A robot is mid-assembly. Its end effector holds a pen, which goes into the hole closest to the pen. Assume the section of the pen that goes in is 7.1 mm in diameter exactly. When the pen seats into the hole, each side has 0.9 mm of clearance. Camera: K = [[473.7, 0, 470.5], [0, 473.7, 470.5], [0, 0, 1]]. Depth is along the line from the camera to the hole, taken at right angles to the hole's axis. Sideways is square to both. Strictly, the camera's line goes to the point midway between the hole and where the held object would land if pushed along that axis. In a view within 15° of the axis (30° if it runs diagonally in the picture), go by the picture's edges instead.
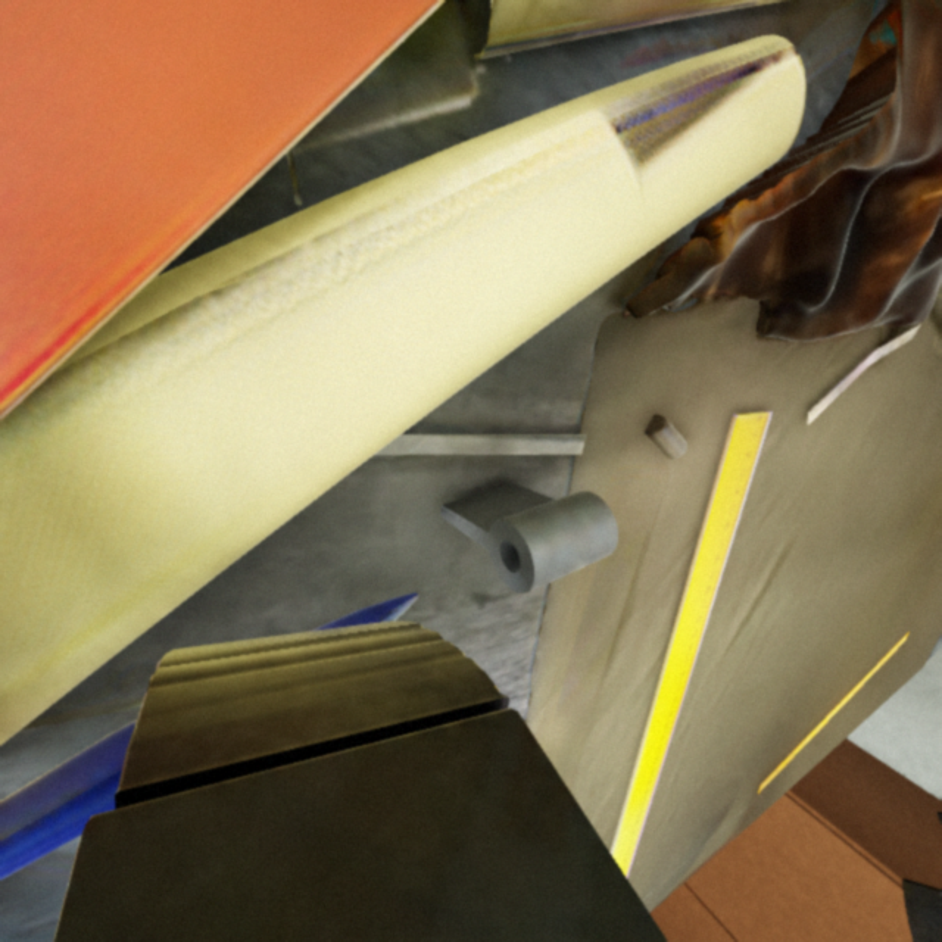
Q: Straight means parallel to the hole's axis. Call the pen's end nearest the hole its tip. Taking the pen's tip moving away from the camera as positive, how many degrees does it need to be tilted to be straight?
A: -27°

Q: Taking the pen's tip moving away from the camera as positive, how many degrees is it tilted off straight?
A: 27°

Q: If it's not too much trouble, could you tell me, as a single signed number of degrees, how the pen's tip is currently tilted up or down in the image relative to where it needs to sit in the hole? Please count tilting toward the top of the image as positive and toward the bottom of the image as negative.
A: +6°
